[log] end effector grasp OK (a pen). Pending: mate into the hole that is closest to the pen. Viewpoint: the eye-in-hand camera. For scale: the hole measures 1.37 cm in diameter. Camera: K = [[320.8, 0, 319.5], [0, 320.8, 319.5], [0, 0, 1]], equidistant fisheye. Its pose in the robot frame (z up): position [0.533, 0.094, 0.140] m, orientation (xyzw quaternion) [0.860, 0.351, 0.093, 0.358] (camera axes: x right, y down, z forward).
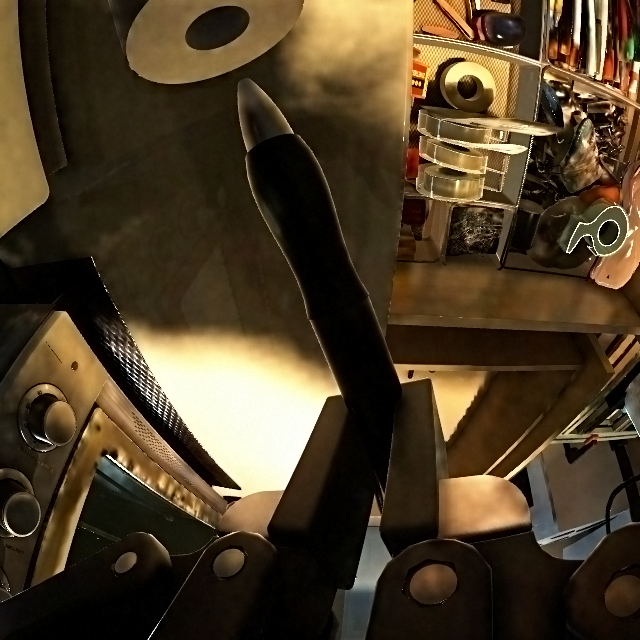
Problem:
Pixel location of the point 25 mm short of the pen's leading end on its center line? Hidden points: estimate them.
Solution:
(289, 188)
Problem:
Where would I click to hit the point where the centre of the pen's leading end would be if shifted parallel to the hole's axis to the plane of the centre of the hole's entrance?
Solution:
(220, 34)
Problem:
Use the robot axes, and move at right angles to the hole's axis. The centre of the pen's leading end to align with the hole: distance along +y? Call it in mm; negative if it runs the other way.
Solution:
0.9
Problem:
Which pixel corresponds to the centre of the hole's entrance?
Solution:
(217, 28)
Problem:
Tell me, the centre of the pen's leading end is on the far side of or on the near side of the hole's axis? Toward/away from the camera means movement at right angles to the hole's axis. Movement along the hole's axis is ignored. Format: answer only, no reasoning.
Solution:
Far side
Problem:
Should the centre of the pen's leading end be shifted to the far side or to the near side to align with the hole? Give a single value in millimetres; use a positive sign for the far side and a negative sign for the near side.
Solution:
-2.2
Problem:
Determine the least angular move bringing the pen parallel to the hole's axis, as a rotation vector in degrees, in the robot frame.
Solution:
[1, 4, 1]
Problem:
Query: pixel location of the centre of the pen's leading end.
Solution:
(243, 81)
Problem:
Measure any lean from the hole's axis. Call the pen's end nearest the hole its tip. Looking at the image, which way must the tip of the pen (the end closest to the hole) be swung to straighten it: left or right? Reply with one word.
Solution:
left
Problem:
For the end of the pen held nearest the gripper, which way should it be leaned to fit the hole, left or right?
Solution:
right
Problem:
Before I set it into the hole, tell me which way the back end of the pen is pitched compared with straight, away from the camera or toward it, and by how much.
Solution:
Toward the camera by 3.2°
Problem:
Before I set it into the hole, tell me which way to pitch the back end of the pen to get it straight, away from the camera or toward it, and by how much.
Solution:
Away from the camera by 3.2°
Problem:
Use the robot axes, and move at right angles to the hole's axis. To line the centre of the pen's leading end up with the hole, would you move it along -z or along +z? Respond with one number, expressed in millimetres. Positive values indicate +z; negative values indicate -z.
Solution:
2.0
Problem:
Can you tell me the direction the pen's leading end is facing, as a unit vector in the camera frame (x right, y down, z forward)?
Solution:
[-0.37, -0.91, -0.20]
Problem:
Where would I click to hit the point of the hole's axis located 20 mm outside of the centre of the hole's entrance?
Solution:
(252, 97)
